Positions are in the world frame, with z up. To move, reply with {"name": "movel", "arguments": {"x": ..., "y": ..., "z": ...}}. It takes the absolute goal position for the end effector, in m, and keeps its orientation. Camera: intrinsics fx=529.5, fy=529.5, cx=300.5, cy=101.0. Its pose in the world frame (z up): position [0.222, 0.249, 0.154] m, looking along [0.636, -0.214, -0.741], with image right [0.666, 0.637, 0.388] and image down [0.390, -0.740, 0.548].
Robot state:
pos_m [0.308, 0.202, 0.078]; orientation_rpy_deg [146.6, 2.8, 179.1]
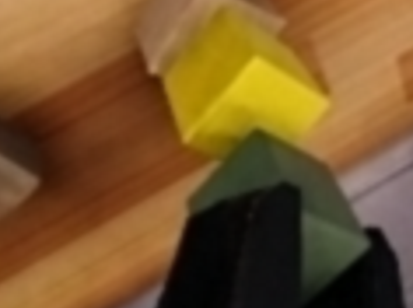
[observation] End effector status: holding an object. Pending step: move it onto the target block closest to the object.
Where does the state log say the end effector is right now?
[0.308, 0.202, 0.078]
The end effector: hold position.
{"name": "movel", "arguments": {"x": 0.308, "y": 0.202, "z": 0.078}}
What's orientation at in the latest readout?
[146.6, 2.8, 179.1]
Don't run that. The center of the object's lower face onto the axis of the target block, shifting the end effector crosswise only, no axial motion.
{"name": "movel", "arguments": {"x": 0.299, "y": 0.215, "z": 0.078}}
